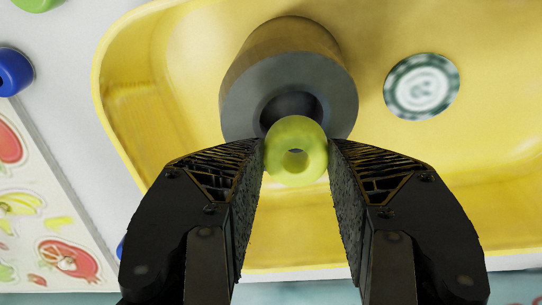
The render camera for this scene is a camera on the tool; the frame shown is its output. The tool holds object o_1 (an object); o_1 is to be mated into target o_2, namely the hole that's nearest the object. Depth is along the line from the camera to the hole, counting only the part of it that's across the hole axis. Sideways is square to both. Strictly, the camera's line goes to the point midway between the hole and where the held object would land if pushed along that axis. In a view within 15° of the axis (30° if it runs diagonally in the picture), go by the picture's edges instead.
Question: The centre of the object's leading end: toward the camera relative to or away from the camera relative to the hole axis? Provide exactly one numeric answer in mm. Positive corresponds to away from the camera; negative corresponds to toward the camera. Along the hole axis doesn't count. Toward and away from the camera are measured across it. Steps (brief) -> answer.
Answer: Leading end at (295, 141), hole at (291, 119)
Gap along the axis ≈ 8.2 mm
Pushed straight in, it lands at (291, 131)
Its miss has a component of 10.9 px away from the camera
Scale that way ≈ 1.73 px/mm
Offset = 10.9 / 1.73 = 6.3 mm
Answer: 6.3

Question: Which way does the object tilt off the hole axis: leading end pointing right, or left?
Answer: right

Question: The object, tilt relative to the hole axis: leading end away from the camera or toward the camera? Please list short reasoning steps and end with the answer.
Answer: Leading end at (295, 141)
10 mm back along its center line: (295, 151)
If it were straight, that would be at (301, 154)
The difference has a component of 4.2 px toward the camera
At about 1.76 px/mm, that's 4.2 / 1.76 = 2.4 mm
Its back end leans asin(2.4 / 10) = 14° that way, so its leading end points away from the camera
Answer: away
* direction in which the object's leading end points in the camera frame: [0.06, -0.46, 0.88]
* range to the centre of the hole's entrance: 16.6 cm
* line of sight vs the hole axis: 35°
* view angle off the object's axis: 26°
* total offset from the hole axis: 6.6 mm
